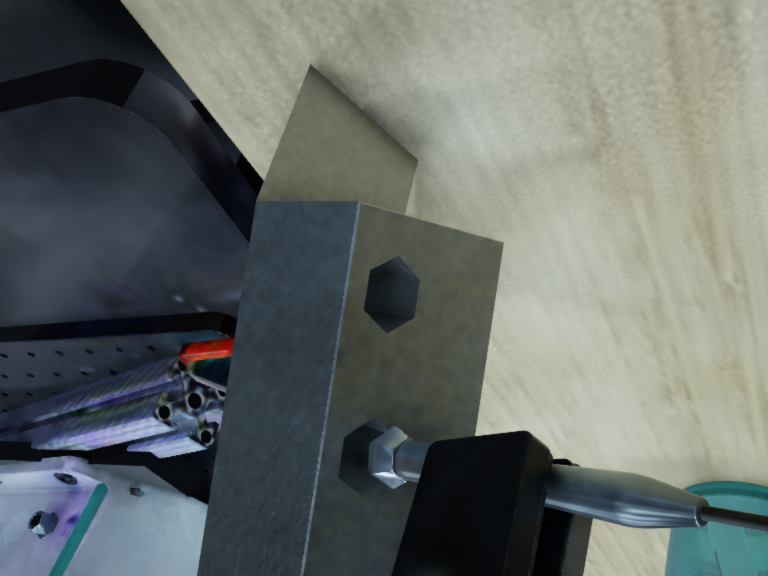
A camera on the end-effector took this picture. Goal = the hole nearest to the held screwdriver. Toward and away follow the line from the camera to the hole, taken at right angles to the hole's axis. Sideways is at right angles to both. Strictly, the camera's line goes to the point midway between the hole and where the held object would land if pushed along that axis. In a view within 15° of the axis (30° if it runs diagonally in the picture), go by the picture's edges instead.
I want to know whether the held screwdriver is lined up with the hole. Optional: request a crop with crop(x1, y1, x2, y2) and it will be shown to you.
crop(300, 390, 460, 550)
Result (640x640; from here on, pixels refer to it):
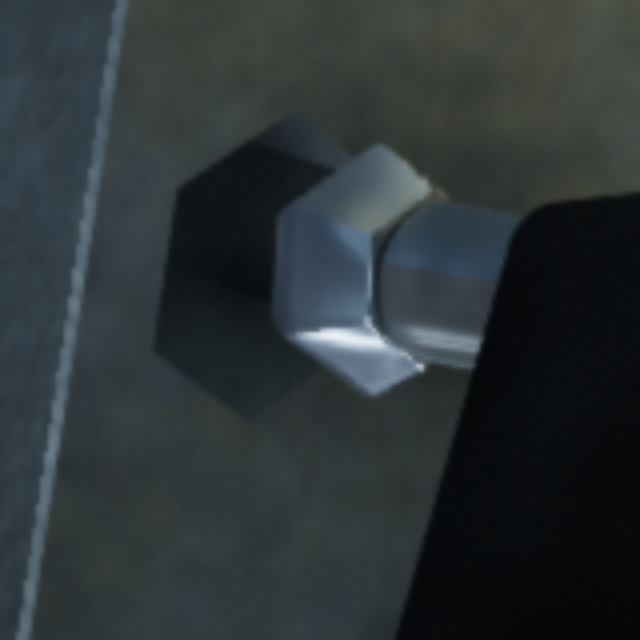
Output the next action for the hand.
Tilt the held screwdriver's rear end 6° toward the bottom of the picture and 8° further from the camera, pivoting on its leading end. Shift the held screwdriver 2.6 mm further from the camera. Then slide it straight in.
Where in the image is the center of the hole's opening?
(272, 265)
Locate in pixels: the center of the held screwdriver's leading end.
(335, 263)
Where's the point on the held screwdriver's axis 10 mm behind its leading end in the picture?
(464, 285)
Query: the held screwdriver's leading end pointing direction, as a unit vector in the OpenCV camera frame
[-0.62, 0.06, 0.78]
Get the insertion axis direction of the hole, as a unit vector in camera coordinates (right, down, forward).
[-0.68, -0.09, 0.73]
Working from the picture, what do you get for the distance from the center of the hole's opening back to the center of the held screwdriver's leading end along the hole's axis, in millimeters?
6.7 mm
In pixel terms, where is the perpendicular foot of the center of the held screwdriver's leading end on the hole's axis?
(361, 298)
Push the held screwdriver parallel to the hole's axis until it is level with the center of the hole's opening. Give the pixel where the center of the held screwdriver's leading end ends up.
(247, 231)
